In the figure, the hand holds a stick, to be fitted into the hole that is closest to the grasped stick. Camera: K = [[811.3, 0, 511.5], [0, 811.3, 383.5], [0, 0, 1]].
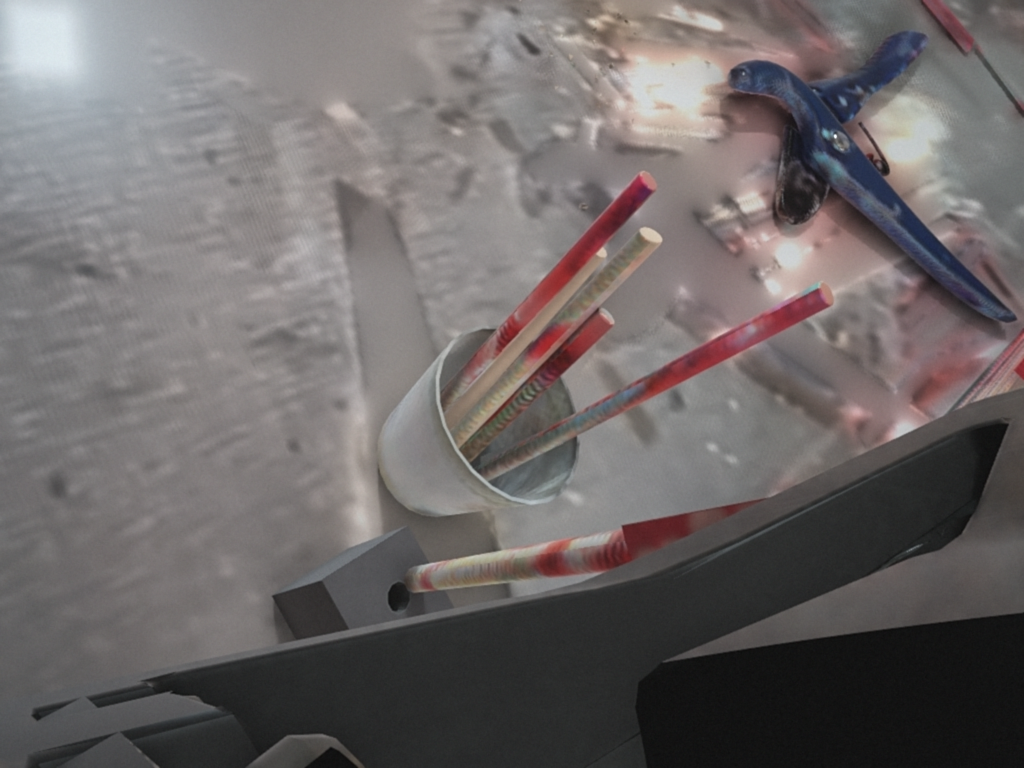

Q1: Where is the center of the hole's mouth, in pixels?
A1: (398, 597)
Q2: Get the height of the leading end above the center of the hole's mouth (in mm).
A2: 0.7 mm
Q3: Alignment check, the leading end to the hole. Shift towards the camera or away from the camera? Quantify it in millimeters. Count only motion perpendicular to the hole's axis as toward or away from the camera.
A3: towards, 3.8 mm
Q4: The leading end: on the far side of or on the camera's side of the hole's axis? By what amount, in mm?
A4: far side, 3.8 mm
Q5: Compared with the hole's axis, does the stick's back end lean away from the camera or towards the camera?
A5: towards
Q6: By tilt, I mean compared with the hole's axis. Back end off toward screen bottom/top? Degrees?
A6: Toward screen bottom, 2°
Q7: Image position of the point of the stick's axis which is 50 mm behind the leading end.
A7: (515, 564)
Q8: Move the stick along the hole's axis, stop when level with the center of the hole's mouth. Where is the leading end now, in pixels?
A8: (411, 579)
